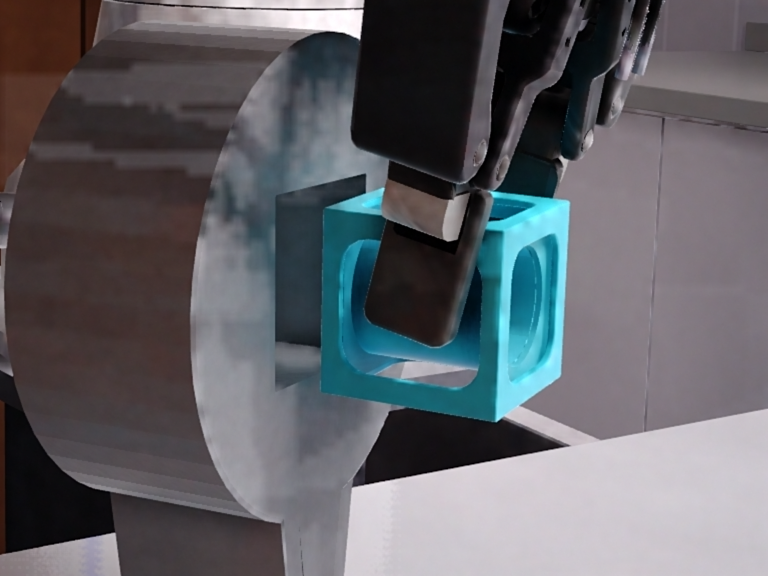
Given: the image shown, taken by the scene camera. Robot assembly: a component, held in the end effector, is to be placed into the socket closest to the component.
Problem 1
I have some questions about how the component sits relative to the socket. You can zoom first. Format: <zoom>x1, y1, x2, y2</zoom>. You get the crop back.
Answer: <zoom>250, 70, 640, 460</zoom>
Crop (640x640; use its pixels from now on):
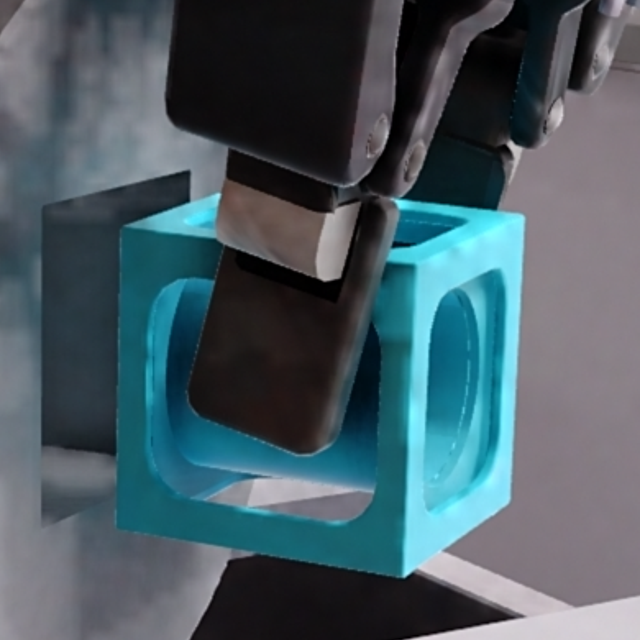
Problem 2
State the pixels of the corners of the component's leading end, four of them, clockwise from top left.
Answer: (119, 226), (249, 172), (240, 461), (113, 540)
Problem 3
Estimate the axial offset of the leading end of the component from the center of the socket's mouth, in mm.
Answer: 6.1 mm
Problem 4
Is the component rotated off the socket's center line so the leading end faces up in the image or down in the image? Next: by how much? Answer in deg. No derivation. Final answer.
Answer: Up, 1°
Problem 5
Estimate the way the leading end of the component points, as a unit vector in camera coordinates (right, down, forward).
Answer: [-0.91, -0.13, 0.40]
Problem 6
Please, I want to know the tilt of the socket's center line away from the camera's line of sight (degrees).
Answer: 63°
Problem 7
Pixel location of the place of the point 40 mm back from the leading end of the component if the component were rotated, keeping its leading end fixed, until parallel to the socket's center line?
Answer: (433, 381)
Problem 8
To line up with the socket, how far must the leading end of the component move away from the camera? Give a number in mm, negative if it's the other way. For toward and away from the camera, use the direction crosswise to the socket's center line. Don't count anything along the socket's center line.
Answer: -9.3
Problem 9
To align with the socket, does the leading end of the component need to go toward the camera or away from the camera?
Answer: Toward
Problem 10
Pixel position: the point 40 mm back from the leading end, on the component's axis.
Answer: (435, 386)
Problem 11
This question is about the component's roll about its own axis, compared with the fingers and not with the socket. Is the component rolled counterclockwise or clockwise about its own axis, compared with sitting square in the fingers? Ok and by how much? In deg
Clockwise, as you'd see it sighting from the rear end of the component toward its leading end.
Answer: Counterclockwise, 2°
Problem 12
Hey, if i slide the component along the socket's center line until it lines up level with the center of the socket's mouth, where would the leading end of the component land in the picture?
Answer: (146, 345)
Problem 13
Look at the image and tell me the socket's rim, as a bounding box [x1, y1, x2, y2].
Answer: [40, 159, 191, 539]
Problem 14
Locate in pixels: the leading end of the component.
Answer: (183, 350)
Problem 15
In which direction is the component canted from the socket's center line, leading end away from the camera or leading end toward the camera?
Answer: Toward
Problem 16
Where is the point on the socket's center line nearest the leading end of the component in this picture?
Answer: (155, 347)
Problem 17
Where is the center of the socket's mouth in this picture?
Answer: (118, 342)
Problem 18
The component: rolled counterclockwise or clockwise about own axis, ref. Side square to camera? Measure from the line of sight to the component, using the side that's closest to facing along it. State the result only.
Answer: Counterclockwise
